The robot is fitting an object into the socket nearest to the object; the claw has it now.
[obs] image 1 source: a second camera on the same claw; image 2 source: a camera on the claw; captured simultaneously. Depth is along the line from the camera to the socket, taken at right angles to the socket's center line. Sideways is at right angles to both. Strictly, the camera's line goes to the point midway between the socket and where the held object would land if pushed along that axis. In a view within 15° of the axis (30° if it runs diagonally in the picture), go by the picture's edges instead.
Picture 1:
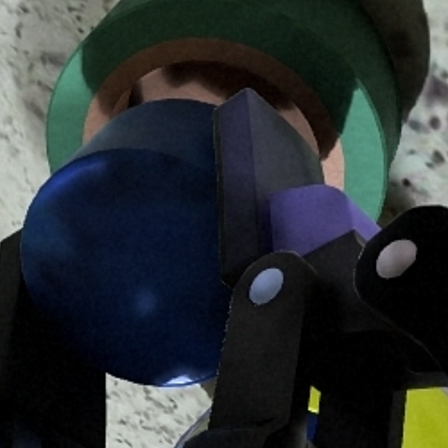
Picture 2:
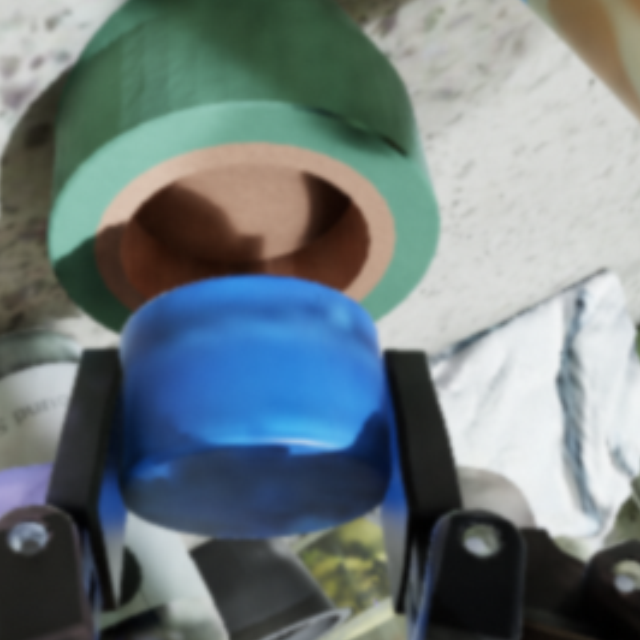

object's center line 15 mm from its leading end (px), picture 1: [164, 244]
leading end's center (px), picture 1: [189, 208]
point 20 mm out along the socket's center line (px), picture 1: [186, 215]
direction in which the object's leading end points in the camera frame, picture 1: [0.27, -0.40, 0.88]
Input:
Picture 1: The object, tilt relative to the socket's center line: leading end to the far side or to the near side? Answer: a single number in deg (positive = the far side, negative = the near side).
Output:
4
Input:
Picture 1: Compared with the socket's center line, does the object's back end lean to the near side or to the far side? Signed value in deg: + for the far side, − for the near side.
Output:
-4
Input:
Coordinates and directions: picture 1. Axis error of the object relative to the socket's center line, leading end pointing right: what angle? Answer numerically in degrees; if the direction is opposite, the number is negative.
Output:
4
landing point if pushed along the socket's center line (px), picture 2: [242, 254]
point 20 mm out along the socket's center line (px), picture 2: [252, 349]
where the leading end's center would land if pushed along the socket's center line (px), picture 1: [211, 162]
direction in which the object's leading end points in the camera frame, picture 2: [0.00, -0.91, 0.41]
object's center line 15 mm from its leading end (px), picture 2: [252, 427]
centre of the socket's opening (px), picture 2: [245, 253]
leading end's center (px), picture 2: [248, 342]
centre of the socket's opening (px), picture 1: [210, 165]
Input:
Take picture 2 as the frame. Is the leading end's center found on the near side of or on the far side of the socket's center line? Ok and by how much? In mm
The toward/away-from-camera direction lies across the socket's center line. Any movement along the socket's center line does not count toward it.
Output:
0 mm
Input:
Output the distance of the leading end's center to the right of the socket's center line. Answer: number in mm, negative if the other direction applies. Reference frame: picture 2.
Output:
-1
